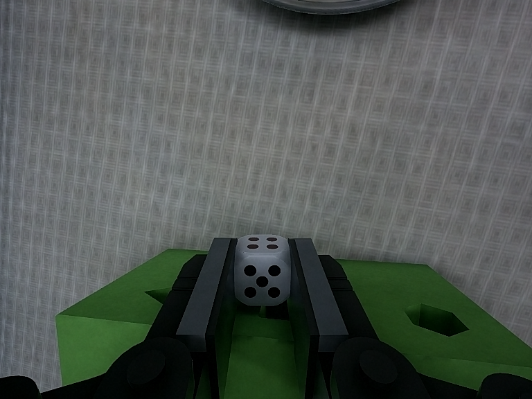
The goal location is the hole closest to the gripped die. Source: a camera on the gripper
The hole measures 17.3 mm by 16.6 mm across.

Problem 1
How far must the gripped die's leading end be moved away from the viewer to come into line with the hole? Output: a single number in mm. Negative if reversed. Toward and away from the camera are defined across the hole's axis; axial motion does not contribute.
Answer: 0

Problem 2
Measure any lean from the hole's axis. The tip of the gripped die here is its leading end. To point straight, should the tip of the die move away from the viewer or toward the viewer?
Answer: toward

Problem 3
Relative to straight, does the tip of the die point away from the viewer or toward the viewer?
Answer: away

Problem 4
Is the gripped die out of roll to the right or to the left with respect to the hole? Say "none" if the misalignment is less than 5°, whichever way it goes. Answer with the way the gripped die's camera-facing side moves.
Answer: Right

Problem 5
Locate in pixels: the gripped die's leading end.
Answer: x=262, y=291

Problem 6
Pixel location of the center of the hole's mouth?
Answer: x=288, y=304

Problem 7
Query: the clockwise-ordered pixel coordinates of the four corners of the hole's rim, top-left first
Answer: x=266, y=290, x=315, y=294, x=317, y=323, x=257, y=317

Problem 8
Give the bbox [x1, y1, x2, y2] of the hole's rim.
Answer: [257, 290, 317, 323]

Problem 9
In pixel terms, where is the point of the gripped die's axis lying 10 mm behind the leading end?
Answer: x=262, y=262

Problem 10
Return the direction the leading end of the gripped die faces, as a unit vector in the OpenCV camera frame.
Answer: [-0.01, 0.98, 0.22]

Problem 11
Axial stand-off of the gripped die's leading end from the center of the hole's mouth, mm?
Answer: 4 mm

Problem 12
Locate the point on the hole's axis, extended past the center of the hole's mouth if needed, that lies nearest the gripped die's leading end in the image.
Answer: x=289, y=291
